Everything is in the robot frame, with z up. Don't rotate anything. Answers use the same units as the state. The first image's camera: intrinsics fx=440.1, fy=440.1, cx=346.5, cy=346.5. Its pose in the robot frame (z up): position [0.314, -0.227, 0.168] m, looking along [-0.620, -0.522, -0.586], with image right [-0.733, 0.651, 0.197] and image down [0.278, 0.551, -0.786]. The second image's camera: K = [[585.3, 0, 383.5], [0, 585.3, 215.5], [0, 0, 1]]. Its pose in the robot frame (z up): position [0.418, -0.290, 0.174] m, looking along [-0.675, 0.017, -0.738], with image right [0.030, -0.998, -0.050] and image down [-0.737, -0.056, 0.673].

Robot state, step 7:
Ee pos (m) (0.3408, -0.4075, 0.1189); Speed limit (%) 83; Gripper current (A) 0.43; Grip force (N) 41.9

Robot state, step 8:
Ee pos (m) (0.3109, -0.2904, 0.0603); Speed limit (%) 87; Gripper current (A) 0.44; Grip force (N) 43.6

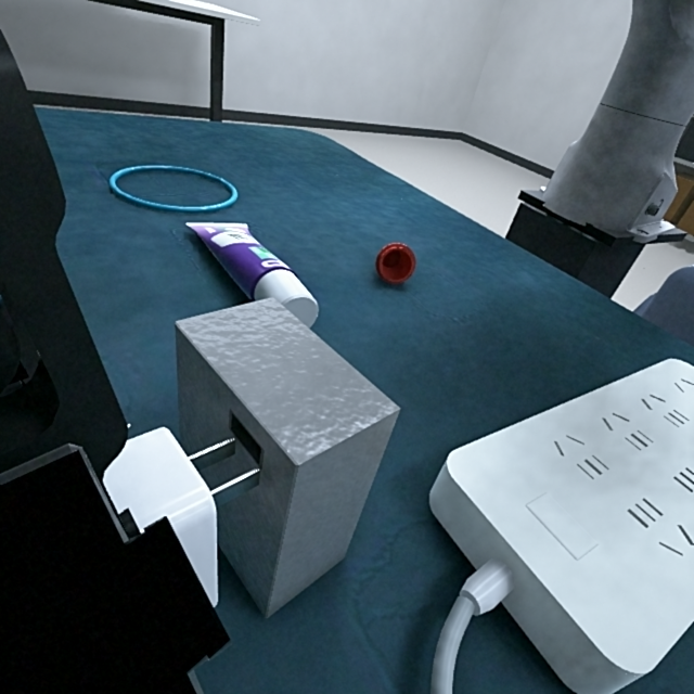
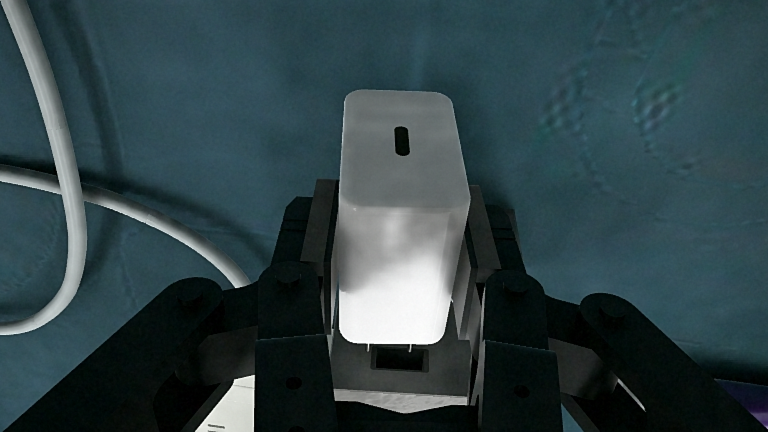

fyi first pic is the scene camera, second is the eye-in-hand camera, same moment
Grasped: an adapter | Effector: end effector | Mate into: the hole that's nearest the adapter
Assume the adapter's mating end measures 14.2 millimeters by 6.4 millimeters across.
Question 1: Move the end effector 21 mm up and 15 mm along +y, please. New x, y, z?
(0.3109, -0.2754, 0.0813)
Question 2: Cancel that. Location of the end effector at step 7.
(0.3408, -0.4075, 0.1189)
